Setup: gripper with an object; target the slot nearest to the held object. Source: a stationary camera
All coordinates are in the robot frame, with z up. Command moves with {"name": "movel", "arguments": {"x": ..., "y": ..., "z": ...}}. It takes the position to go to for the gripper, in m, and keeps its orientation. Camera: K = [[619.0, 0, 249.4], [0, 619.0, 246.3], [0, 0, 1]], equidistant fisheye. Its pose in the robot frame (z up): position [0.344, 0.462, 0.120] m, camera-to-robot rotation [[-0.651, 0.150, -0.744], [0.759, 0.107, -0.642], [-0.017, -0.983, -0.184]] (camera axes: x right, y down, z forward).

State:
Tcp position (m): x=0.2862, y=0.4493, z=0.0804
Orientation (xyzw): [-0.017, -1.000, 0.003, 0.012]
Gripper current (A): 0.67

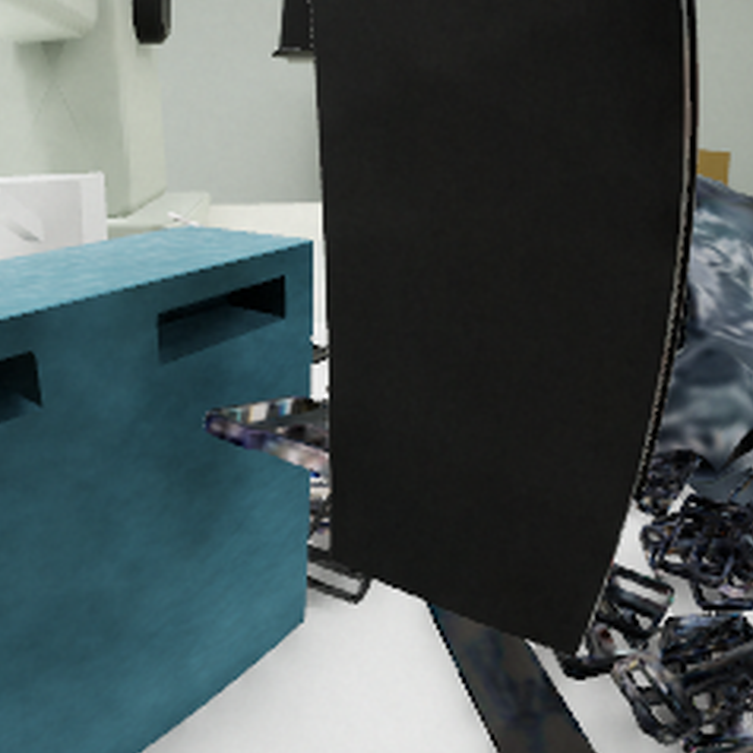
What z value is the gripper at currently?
0.0804
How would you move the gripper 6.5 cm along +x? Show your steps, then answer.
Now at x=0.2862, y=0.4493, z=0.0804
Move by x=0.0650, y=0.0000, z=0.0000
x: 0.2862 + 0.0650 = 0.3512
y: 0.4493 + 0.0000 = 0.4493
z: 0.0804 + 0.0000 = 0.0804
=> {"name": "movel", "arguments": {"x": 0.3512, "y": 0.4493, "z": 0.0804}}
